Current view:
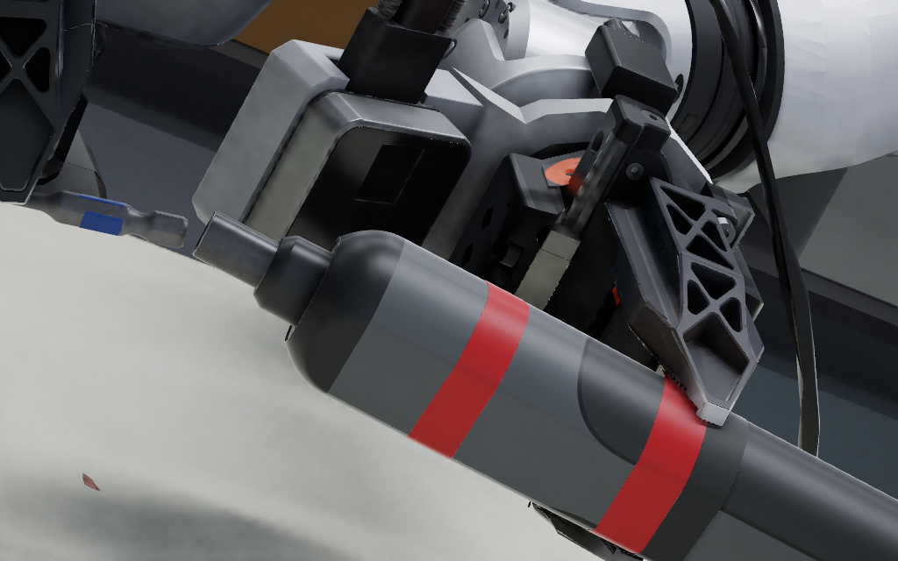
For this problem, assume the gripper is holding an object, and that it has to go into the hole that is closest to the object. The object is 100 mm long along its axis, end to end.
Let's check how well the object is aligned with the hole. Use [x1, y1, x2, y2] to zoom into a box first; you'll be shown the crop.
[50, 80, 280, 310]
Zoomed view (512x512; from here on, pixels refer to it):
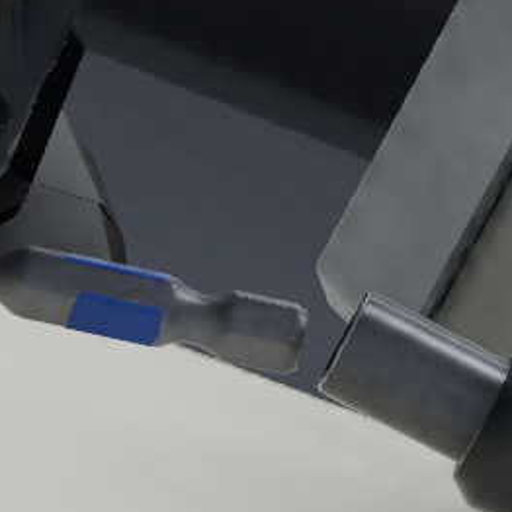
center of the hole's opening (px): (342, 339)
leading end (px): (302, 341)
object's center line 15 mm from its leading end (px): (139, 306)
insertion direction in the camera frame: [0.88, 0.46, 0.10]
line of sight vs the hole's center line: 88.1°
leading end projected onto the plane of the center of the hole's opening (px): (330, 356)
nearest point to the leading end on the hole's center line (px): (313, 324)
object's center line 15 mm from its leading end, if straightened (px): (154, 265)
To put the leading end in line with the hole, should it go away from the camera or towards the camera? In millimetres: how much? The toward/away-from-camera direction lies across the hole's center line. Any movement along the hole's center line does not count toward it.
Can't tell exactly from this view: somewhere between 19.0 mm towards and 4.0 mm away. I'd look again from closer, or from another side.
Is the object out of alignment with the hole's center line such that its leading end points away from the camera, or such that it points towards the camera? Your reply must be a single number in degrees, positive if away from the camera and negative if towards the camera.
-0.2
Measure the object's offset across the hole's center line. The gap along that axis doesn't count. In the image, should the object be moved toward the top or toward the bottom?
Top
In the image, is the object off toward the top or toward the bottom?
Bottom
